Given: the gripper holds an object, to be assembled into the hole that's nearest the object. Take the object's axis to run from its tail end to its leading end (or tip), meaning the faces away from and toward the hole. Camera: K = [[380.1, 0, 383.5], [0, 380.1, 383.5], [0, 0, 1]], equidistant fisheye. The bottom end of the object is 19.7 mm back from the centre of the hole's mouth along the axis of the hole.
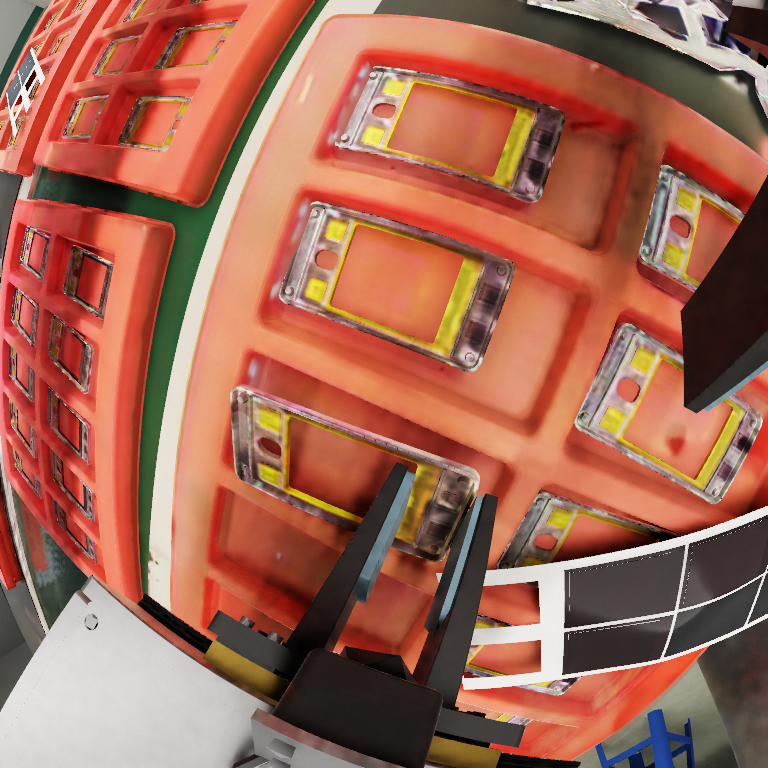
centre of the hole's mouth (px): [351, 471]
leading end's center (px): [340, 473]
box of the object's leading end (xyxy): [236, 378, 485, 556]
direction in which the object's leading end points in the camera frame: [0.33, -0.41, 0.85]
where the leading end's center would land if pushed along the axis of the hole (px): [357, 456]
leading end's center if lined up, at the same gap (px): [333, 489]

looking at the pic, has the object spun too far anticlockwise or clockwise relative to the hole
anticlockwise

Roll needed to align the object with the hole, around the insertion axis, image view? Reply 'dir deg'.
cw 5.3

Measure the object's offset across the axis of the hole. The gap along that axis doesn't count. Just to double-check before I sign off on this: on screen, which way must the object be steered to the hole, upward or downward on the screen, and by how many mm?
Downward, 7.2 mm

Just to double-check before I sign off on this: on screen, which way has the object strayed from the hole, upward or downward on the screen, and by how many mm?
Upward, 7.2 mm

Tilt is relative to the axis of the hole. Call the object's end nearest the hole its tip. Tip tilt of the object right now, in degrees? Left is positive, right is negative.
-4.8°

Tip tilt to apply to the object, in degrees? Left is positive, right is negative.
+4.8°

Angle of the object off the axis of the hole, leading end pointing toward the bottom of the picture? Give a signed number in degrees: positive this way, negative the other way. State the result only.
-15.3

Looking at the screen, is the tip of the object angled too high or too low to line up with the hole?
Too high
